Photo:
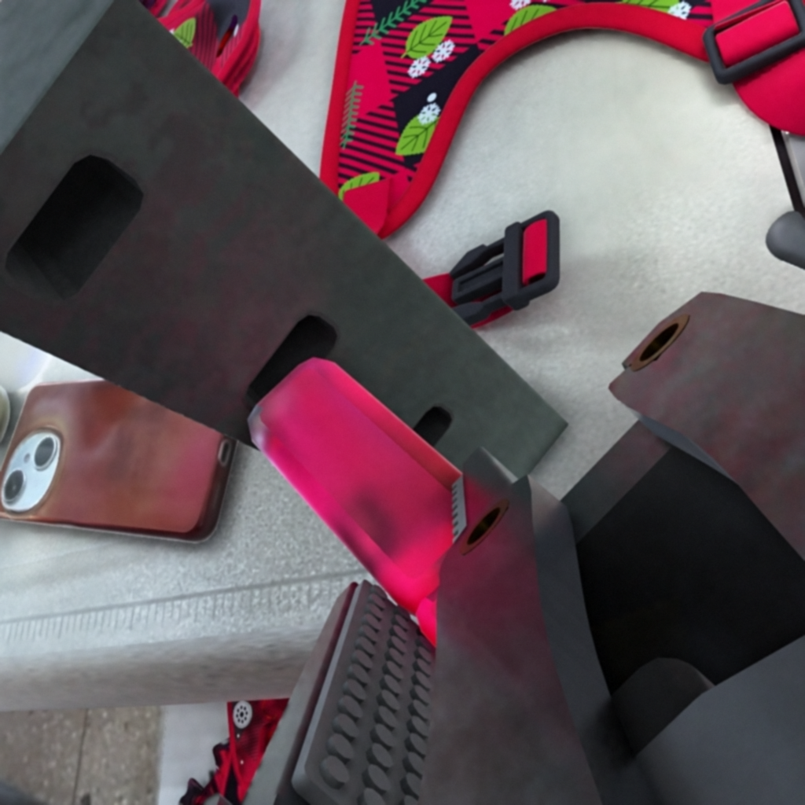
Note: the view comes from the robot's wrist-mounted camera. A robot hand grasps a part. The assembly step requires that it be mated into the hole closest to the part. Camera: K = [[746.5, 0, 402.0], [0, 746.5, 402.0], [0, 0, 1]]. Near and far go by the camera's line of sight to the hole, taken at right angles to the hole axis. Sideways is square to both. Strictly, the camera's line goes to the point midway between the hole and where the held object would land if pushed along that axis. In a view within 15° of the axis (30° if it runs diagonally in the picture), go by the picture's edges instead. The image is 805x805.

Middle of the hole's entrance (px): (292, 366)
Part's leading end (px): (286, 394)
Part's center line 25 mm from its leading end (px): (350, 457)
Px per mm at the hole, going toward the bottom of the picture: 4.5
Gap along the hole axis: 5 mm
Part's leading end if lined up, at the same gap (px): (304, 378)
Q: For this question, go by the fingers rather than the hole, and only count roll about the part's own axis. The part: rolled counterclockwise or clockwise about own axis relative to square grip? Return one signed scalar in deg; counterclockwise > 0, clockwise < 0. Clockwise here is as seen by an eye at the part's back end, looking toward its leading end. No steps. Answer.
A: -14
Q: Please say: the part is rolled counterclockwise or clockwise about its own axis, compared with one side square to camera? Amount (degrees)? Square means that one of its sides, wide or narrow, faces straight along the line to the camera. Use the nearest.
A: Clockwise, 2°
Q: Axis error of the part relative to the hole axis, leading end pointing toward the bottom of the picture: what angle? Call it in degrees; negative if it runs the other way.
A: 0
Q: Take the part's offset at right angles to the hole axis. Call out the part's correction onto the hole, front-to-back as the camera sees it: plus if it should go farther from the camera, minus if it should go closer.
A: +1 mm
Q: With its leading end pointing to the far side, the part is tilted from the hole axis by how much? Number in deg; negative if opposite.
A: -1
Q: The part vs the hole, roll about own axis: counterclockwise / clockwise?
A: Clockwise
